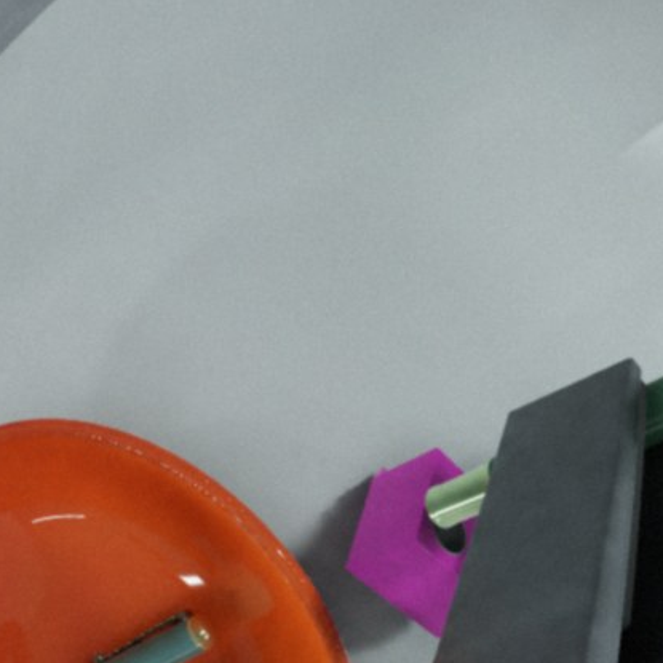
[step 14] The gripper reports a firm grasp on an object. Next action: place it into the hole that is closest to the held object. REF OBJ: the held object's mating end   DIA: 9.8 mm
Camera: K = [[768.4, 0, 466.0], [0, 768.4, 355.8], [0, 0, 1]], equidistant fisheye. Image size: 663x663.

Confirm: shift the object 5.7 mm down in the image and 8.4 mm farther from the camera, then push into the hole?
No. Swing the object's back end 3 degrees farther from the camera, pivoting on its leading end. Then make that move, and push it straight in.
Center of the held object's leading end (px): (438, 508)
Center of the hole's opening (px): (449, 530)
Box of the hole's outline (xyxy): [433, 507, 465, 553]
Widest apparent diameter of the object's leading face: 43 px
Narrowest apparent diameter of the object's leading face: 26 px
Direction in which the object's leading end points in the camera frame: [-0.75, 0.42, 0.51]
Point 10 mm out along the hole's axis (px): (482, 516)
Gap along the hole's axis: 5.4 mm
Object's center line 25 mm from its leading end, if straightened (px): (527, 468)
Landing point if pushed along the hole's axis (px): (420, 515)
